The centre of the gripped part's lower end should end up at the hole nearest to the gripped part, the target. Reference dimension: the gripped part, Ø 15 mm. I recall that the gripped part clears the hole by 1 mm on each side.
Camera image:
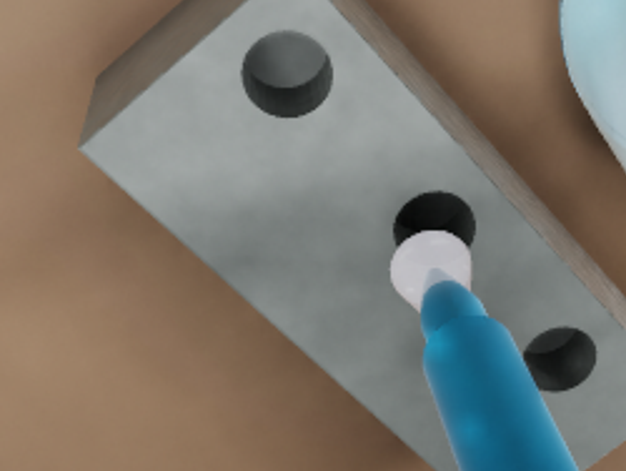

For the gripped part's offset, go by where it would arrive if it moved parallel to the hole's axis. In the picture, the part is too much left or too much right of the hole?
Too much left

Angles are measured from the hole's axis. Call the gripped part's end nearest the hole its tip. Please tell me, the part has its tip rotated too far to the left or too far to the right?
Too far to the left.

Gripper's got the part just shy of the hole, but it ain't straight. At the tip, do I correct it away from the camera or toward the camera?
Toward

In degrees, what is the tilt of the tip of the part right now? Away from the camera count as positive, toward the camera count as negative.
+2°

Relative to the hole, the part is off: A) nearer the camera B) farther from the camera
A
